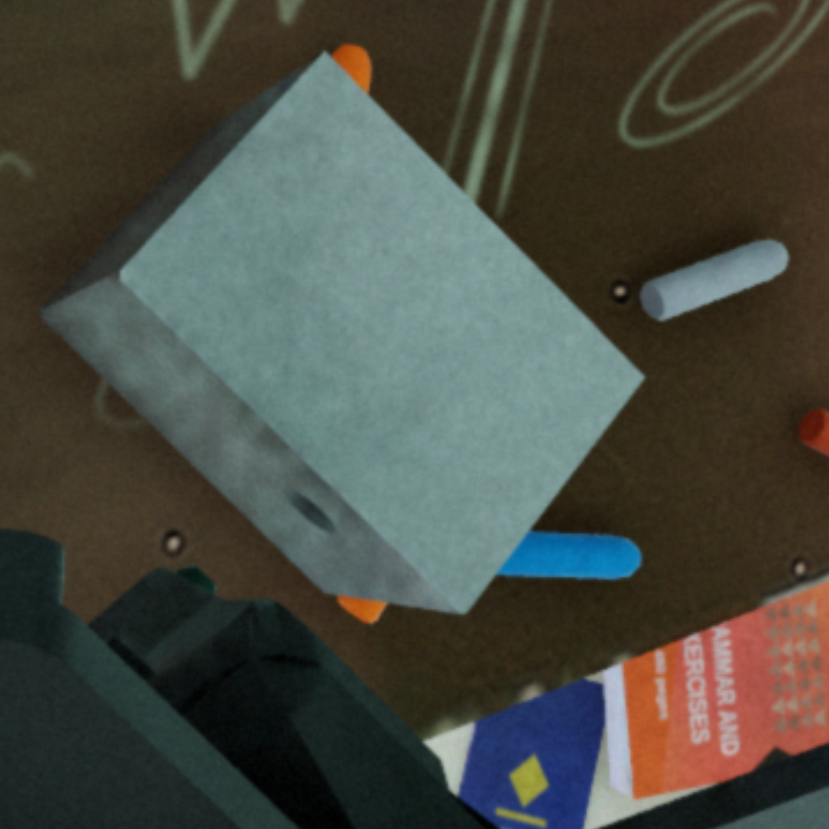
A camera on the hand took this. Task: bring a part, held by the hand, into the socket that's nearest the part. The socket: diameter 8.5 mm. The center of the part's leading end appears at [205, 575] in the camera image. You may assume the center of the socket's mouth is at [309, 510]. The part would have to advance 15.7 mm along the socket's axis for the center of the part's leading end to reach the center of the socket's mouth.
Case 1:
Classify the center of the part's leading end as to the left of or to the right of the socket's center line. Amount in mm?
4.8 mm left

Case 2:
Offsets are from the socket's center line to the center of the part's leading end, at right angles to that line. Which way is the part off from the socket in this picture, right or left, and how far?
Left, 4.8 mm

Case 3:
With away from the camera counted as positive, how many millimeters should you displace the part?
4.3 mm

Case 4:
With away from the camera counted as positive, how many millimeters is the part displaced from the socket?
-4.3 mm
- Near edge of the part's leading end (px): [206, 574]
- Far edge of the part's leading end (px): [204, 577]
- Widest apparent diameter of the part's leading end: 48 px
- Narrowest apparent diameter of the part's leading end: 4 px
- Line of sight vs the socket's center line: 76 degrees
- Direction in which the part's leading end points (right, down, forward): [0.67, -0.71, 0.23]
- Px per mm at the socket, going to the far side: 1.9
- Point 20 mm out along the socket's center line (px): [209, 633]
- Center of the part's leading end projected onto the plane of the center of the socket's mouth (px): [285, 479]
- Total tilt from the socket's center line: 6 degrees
